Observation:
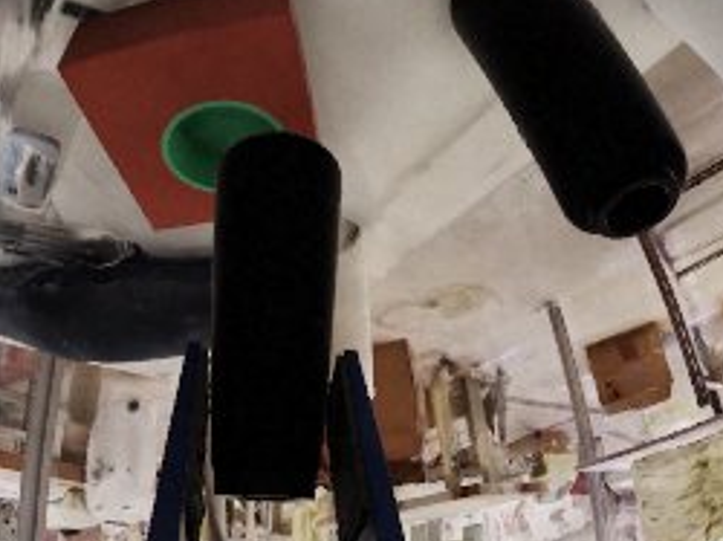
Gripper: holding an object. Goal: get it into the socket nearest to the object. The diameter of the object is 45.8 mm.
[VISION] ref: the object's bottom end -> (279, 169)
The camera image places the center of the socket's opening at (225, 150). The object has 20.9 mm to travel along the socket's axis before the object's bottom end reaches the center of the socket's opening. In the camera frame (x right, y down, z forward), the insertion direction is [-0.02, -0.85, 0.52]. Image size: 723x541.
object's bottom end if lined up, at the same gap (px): (223, 188)
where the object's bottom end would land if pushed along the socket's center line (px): (277, 132)
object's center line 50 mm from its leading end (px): (273, 291)
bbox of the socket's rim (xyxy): [168, 105, 283, 189]
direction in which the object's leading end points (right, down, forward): [0.04, -0.89, 0.45]
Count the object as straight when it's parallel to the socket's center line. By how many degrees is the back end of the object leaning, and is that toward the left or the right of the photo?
3°, toward the left.
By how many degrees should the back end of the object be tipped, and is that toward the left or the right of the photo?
3°, toward the right.
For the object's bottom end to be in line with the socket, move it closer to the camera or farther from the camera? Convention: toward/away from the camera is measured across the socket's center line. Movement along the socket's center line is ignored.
farther
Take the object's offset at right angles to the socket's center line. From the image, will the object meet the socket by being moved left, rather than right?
Yes
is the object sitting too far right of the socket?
yes
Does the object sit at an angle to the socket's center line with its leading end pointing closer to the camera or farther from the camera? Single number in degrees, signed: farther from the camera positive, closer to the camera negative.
-5
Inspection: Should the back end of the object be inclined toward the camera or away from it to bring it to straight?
The back end should be inclined 5° toward the camera.
